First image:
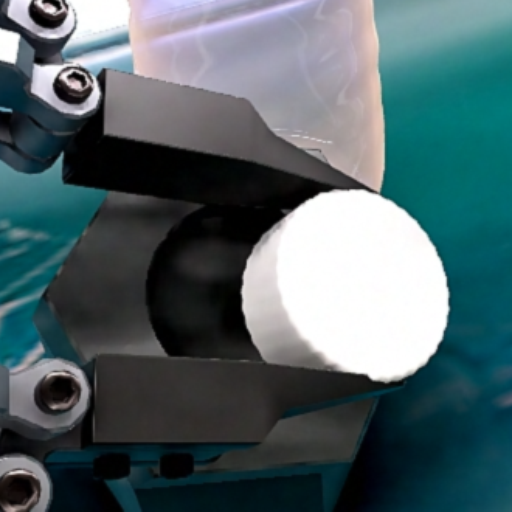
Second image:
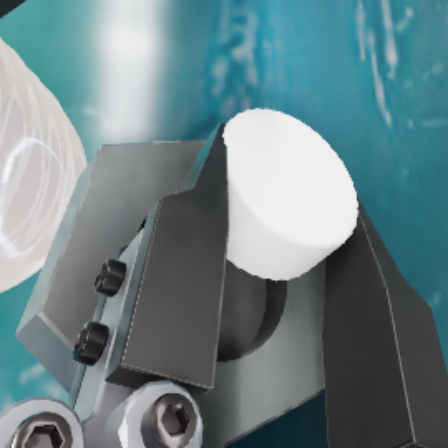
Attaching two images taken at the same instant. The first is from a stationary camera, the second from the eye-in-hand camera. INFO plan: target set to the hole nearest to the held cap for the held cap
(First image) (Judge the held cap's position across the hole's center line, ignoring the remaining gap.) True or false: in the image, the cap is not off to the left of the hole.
True
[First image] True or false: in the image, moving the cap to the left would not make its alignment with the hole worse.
True
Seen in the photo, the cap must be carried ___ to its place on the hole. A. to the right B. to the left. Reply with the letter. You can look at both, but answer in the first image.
B
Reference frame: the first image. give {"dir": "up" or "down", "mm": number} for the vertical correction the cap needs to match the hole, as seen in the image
{"dir": "up", "mm": 2.5}
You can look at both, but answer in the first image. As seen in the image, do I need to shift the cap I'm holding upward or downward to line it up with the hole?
upward
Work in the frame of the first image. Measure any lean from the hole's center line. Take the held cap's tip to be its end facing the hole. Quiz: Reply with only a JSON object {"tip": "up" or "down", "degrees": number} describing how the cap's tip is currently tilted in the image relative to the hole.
{"tip": "down", "degrees": 2}
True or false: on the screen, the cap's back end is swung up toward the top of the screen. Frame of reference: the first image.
True
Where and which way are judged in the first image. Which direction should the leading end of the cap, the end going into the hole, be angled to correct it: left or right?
right
